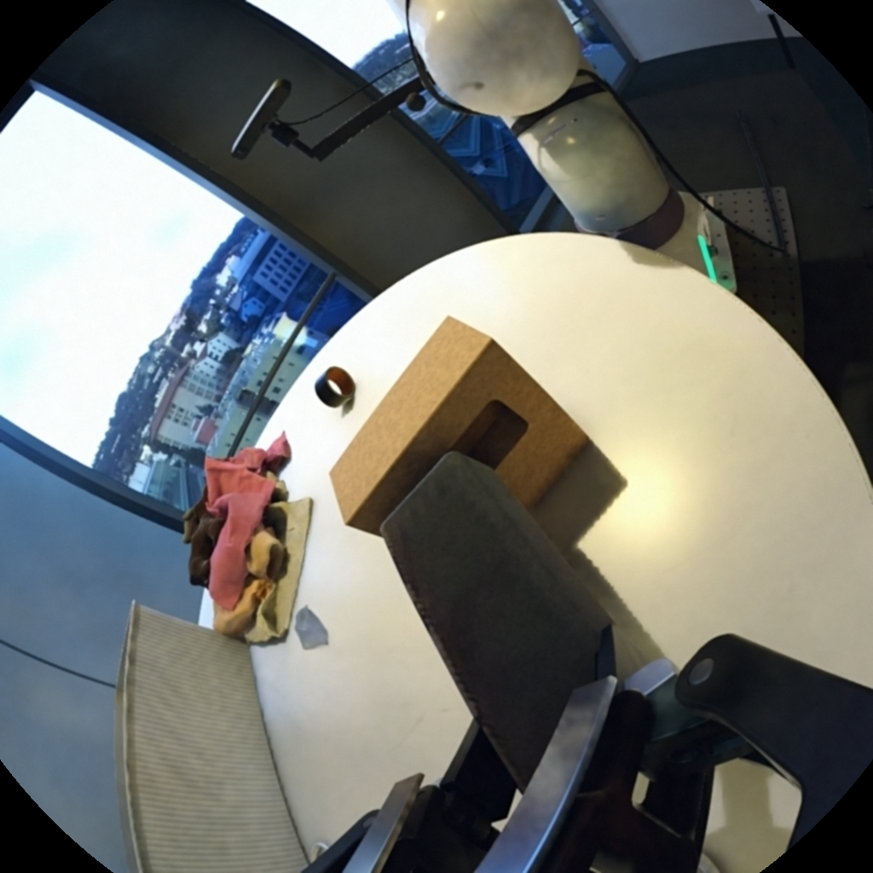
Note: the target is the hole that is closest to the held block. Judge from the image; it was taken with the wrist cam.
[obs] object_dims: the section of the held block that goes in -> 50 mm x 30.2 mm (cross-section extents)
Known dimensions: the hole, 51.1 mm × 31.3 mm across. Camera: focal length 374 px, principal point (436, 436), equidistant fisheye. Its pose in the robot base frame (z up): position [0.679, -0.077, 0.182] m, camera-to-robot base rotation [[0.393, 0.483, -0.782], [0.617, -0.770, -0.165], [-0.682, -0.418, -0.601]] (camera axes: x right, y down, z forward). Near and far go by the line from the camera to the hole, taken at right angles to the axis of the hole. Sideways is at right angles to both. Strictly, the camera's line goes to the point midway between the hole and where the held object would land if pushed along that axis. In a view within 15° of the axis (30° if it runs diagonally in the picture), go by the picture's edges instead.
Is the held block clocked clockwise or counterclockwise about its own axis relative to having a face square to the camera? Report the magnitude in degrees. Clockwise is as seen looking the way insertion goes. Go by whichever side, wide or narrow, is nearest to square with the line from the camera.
26.8 deg counterclockwise
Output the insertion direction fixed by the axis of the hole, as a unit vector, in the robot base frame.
[-1.00, 0.00, 0.00]
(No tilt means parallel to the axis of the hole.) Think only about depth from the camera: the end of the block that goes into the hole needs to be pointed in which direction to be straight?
Away from the camera
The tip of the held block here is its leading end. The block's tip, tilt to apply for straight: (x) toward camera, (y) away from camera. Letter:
y
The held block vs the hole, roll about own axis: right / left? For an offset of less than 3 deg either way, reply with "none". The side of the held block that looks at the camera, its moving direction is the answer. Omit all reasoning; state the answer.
none
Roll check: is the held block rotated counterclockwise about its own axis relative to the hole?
yes
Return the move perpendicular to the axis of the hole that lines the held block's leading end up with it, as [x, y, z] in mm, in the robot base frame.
[0.0, 24.5, -14.6]
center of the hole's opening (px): (478, 453)
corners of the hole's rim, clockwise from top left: (494, 393), (531, 425), (465, 504), (421, 483)
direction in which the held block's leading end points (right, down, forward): [-0.42, -0.58, 0.70]
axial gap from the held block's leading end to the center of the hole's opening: 10 mm
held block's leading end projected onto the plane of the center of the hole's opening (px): (424, 482)
